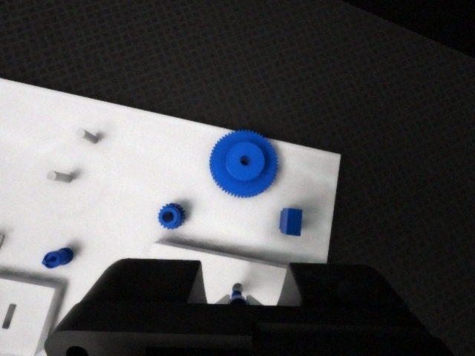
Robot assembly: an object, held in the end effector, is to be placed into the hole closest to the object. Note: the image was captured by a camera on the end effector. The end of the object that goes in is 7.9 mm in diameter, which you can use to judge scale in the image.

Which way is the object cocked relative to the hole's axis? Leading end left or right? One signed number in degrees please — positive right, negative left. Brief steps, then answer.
Leading end at [236, 295]
10 mm back along its center line: [237, 299]
If it were straight, that would be at [237, 301]
The difference has a component of 0.1 px left
At about 1.39 px/mm, that's 0.1 / 1.39 = 0.1 mm
Its tail end leans asin(0.1 / 10) = 1° that way, so its leading end points right
So: 1
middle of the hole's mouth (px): [237, 288]
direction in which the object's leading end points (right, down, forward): [-0.05, 0.24, 0.97]
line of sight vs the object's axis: 15°
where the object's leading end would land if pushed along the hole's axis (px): [235, 292]
